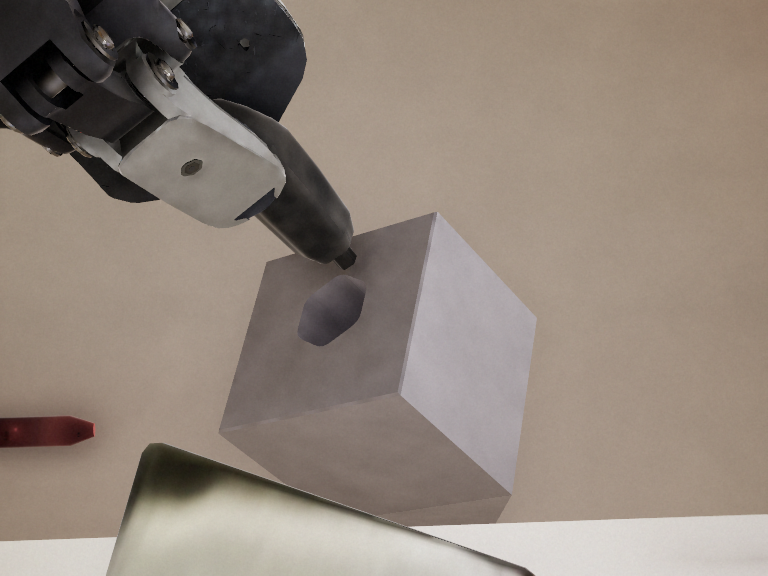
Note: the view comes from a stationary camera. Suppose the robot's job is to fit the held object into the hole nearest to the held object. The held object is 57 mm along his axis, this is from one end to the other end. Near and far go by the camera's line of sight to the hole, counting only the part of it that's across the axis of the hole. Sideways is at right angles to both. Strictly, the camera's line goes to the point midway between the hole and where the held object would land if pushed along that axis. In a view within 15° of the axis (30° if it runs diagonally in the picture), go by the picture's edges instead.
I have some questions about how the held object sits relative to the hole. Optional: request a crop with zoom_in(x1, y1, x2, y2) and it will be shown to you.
zoom_in(200, 120, 460, 380)
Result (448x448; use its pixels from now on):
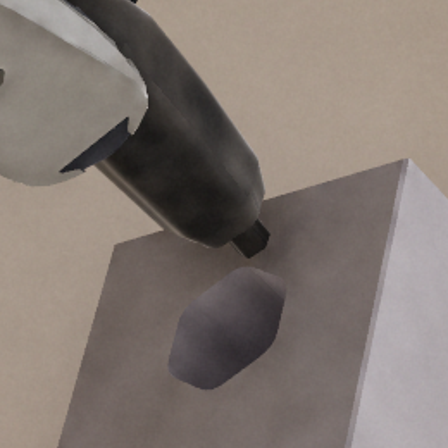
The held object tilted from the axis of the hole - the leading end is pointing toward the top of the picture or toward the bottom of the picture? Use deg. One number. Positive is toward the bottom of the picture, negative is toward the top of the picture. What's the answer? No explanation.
+4
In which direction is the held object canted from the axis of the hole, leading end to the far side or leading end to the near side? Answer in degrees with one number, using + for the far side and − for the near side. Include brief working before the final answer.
If it were straight, the held object would be seen about 54° from end-on
It's seen about 54° from end-on
Its rear end leans 54 - 54 = 0°
Answer: 0
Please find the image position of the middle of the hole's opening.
(226, 327)
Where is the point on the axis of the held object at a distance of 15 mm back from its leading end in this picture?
(196, 177)
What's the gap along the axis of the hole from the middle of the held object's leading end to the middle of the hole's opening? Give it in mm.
2.7 mm
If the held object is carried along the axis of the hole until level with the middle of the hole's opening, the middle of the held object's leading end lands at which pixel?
(265, 253)
